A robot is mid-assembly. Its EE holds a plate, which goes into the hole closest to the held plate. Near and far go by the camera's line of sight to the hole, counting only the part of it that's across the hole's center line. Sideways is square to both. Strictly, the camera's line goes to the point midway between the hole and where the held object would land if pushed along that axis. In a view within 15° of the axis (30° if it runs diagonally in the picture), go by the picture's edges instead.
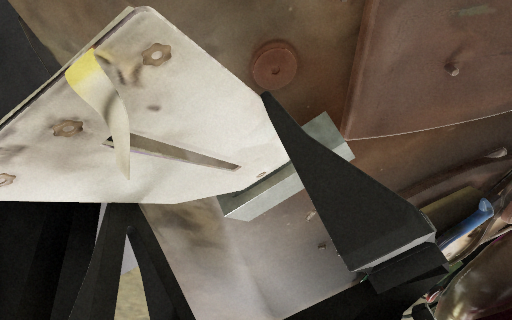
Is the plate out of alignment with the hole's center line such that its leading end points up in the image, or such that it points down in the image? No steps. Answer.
Up
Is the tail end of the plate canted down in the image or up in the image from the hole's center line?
Down
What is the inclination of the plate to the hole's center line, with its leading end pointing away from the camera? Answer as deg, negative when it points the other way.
7
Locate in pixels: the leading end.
(266, 174)
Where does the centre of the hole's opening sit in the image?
(268, 175)
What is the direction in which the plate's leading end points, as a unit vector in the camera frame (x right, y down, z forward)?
[0.36, 0.10, 0.93]
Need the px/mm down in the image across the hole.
1.4
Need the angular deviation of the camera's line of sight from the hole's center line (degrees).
26
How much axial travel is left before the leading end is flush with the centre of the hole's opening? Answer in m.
0.002 m
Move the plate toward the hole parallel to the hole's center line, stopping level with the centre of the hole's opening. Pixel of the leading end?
(267, 174)
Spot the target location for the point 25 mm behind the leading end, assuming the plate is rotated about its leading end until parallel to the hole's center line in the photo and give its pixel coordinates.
(250, 165)
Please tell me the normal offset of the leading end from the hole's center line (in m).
0.001
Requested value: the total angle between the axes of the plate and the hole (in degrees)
9
